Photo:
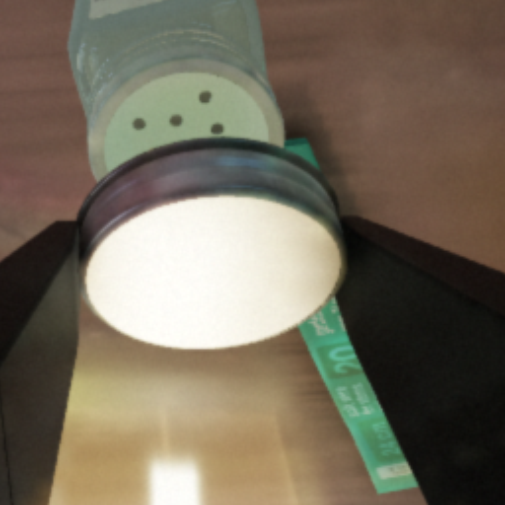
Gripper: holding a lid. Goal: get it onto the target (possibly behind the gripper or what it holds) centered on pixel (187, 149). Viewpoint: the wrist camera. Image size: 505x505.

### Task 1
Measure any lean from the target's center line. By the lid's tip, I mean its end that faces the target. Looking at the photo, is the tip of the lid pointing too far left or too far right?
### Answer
It's pointing too far right.

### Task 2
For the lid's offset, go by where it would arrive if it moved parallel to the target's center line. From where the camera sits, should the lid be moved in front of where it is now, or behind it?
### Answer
in front

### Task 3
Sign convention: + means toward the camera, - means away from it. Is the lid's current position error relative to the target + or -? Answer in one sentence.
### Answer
The error is -.

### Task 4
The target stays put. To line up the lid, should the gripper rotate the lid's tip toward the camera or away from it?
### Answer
Rotate the tip 11.7° away from the camera.
